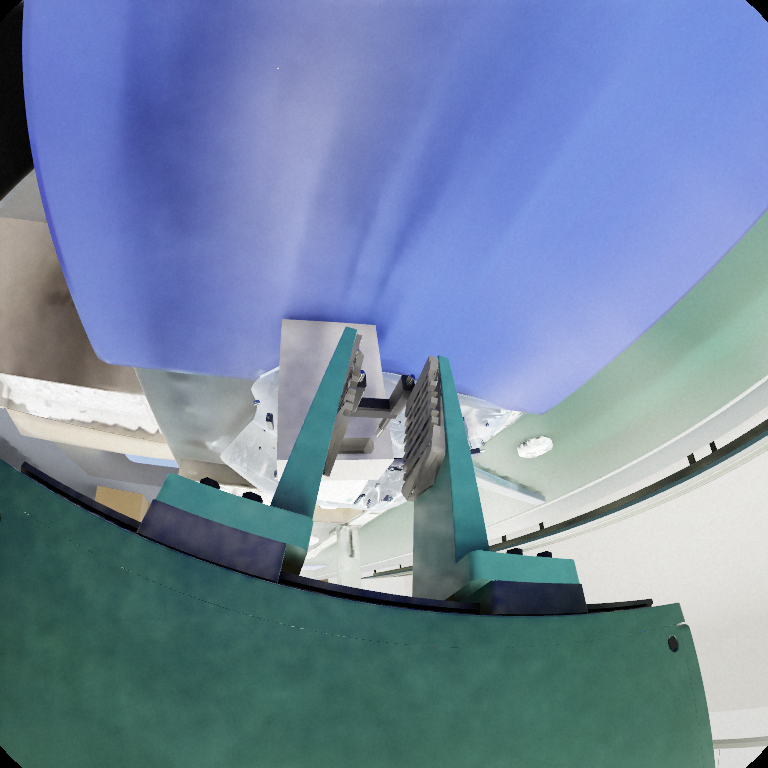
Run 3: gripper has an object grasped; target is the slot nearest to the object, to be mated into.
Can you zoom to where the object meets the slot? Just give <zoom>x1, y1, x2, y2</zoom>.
<zoom>290, 360, 410, 480</zoom>
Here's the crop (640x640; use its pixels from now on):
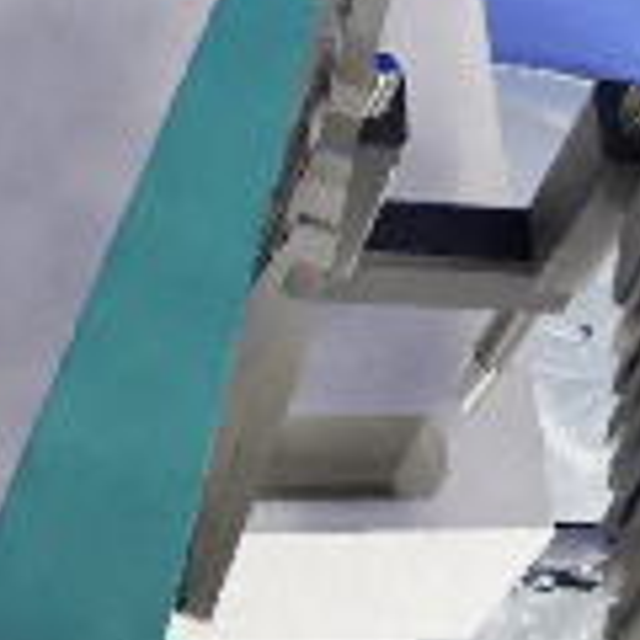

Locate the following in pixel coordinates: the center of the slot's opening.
(306, 457)

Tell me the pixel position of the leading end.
(365, 394)

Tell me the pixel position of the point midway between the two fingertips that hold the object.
(519, 58)

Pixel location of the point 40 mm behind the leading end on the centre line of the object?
(485, 149)

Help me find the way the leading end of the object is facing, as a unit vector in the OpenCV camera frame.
[-0.27, 0.54, 0.80]

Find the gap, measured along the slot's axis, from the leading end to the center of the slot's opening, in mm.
16.4 mm

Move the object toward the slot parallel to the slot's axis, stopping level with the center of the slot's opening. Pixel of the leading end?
(331, 464)

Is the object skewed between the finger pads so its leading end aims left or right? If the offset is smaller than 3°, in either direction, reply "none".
none

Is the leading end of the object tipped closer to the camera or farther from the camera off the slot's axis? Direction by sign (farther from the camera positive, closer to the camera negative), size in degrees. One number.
-1

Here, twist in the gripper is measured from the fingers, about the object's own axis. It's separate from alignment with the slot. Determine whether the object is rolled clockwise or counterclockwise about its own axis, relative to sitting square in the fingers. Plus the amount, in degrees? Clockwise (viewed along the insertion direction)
counterclockwise, 14°
